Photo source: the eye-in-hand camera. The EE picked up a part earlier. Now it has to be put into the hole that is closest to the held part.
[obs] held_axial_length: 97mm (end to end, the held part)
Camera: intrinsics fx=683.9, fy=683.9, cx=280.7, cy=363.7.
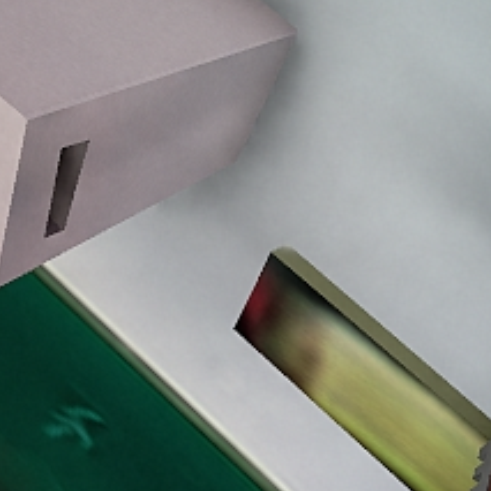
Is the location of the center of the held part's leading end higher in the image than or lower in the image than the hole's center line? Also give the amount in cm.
0.82 cm higher

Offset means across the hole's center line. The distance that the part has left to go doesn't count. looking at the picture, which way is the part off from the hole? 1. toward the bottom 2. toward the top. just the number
2

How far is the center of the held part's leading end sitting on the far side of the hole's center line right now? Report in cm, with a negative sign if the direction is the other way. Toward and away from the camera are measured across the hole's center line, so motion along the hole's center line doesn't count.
-0.29

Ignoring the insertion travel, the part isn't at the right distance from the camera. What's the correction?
Move it farther from the camera.

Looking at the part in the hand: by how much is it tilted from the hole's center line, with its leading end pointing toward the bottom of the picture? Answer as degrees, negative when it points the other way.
-1
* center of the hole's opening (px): [62, 192]
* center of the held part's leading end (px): [254, 287]
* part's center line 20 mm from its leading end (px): [352, 372]
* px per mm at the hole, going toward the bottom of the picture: 6.1
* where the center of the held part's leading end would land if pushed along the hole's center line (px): [89, 147]
